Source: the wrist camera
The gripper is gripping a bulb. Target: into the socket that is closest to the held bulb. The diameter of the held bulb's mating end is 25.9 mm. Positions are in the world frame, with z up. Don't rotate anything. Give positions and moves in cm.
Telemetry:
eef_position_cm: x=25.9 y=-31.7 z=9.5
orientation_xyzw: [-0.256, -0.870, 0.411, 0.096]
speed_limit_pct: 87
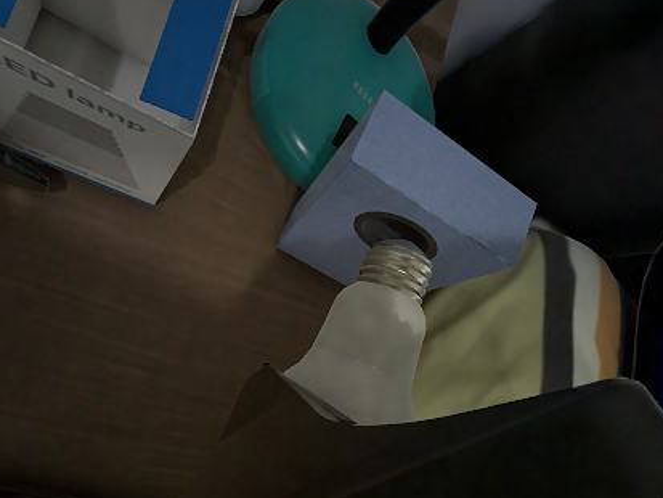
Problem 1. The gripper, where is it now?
x=25.9 y=-31.7 z=9.5
